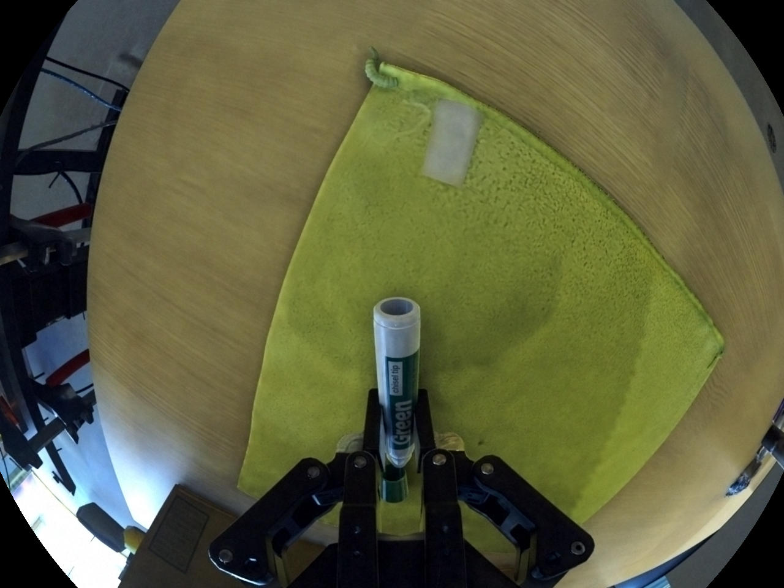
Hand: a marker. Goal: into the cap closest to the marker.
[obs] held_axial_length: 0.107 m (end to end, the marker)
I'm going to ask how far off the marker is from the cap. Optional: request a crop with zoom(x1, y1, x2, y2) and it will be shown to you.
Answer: zoom(340, 380, 450, 490)
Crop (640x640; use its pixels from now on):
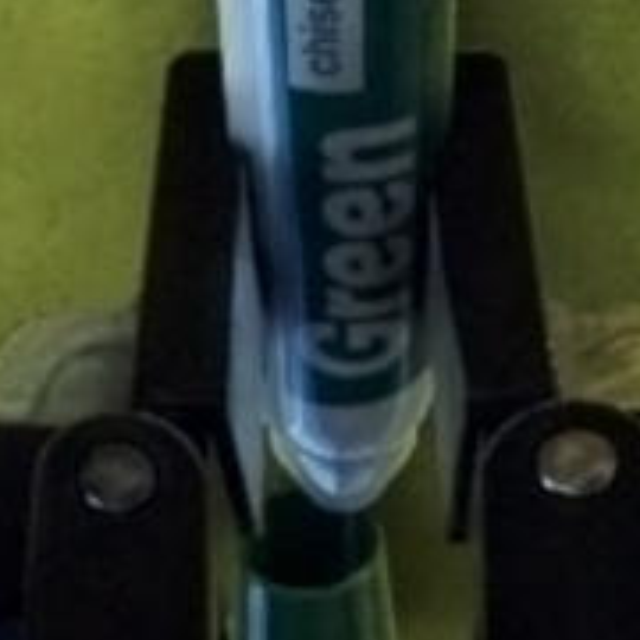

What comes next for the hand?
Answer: Tilt the marker's tail end 10° further from the camera, pivoting on its leading end. Move the marker 4.1 mm to the left. Then guide it straight in.
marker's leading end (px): (343, 479)
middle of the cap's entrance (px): (307, 538)
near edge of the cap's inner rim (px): (308, 590)
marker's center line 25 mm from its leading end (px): (342, 346)
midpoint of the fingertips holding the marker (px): (337, 125)
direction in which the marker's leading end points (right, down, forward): [0.02, 0.89, 0.45]
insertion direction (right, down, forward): [0.03, 0.96, 0.29]

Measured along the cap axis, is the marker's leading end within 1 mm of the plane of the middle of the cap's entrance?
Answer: no
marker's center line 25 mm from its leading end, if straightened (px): (338, 313)
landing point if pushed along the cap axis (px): (345, 537)
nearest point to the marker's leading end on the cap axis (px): (303, 480)
